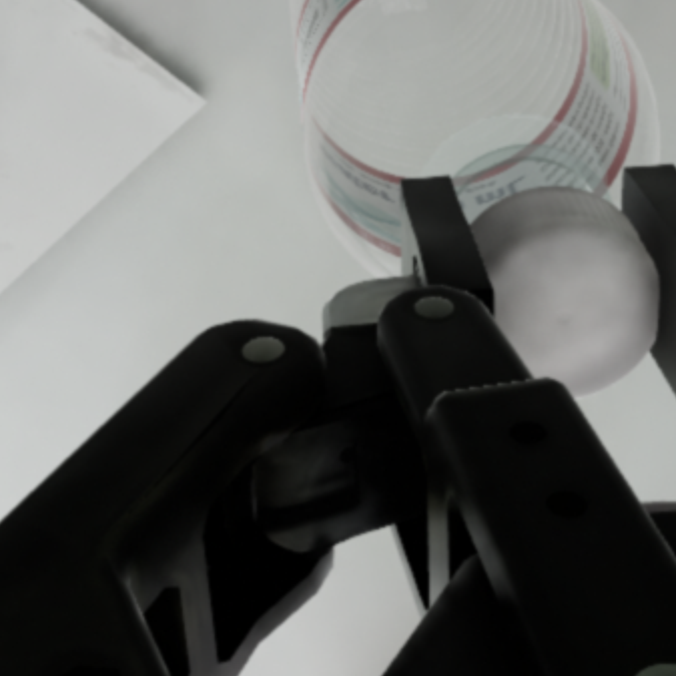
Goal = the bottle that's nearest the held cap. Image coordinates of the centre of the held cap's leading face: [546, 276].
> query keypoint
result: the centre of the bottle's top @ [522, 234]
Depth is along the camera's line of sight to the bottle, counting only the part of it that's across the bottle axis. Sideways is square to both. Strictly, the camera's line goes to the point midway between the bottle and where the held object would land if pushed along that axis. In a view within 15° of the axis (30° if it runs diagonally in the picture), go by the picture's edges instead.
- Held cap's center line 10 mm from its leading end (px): [562, 312]
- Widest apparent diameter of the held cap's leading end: 199 px
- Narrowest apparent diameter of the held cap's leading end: 173 px
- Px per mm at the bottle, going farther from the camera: 5.8
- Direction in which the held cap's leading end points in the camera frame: [-0.06, -0.34, 0.94]
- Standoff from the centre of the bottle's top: 12.9 mm
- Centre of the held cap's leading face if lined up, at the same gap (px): [543, 278]
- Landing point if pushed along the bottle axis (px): [526, 232]
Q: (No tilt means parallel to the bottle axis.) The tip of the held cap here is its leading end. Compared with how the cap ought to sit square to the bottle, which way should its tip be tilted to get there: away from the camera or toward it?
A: Toward it
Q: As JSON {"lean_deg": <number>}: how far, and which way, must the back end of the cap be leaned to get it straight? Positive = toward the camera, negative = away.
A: {"lean_deg": -3}
